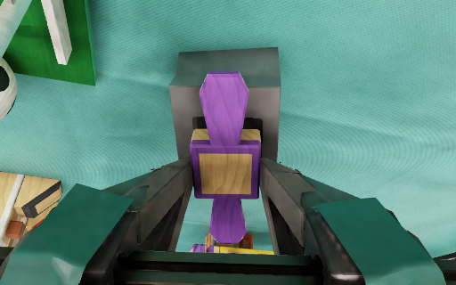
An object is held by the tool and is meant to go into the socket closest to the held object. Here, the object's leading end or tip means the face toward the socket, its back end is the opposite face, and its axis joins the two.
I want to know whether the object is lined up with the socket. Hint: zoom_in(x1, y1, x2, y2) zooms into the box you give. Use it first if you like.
zoom_in(150, 90, 290, 230)
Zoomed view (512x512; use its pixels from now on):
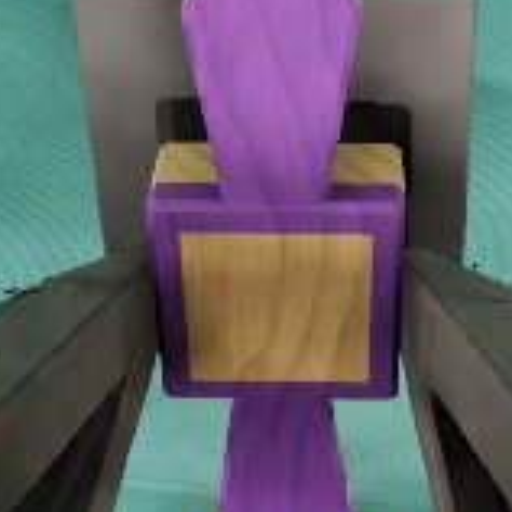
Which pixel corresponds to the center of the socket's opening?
(285, 211)
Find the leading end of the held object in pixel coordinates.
(282, 238)
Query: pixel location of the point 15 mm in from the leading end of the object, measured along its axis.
(277, 306)
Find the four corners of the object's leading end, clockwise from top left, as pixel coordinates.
(160, 138), (401, 139), (393, 330), (176, 327)
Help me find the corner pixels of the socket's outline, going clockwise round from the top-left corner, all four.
(153, 97), (411, 103), (407, 316), (174, 306)
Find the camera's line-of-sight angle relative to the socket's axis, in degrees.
32.8°
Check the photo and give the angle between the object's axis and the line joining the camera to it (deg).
34.9°
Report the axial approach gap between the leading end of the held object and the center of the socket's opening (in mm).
6.9 mm
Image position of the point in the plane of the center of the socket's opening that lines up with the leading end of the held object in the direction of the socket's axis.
(288, 211)
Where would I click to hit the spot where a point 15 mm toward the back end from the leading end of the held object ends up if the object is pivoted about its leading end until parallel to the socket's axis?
(268, 303)
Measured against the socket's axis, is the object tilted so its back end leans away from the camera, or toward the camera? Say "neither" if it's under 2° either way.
neither
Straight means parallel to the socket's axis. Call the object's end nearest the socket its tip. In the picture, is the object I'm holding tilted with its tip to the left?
Yes
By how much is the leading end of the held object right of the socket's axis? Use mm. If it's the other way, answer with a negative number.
0.4
